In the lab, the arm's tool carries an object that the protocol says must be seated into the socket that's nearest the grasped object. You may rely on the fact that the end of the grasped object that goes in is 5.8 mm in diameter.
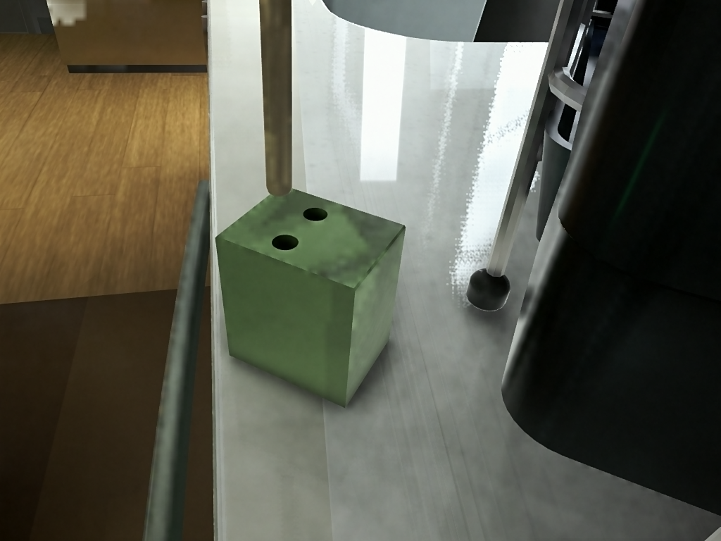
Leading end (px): (279, 192)
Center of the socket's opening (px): (285, 242)
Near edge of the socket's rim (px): (285, 250)
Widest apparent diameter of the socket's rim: 27 px
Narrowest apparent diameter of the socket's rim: 15 px
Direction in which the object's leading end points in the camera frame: [-0.08, 0.77, 0.63]
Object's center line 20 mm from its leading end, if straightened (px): (277, 107)
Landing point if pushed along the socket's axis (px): (281, 251)
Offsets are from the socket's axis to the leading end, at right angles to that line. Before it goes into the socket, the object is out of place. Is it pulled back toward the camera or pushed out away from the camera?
Pulled back
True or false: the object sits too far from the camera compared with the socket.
False
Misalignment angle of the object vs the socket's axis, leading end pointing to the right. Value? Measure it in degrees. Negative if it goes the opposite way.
-1
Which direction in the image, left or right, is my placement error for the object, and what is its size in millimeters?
Left, 1.1 mm
